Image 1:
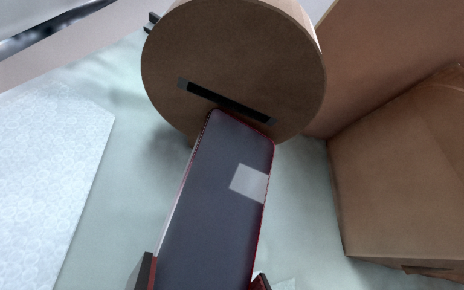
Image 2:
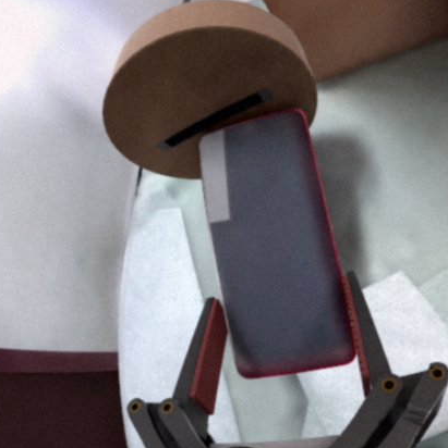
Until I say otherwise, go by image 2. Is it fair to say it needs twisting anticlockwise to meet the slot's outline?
Yes
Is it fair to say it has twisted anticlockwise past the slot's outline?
No
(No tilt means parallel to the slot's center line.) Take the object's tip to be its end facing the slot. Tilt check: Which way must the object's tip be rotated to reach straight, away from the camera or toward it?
The tip must be rotated 12° away from the camera.
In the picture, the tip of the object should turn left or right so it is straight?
right
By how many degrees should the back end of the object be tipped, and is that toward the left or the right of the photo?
2°, toward the left.
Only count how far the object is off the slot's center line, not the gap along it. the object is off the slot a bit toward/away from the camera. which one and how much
away, 2.7 mm
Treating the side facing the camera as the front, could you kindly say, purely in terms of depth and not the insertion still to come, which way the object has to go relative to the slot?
Toward the front
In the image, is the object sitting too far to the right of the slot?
Yes
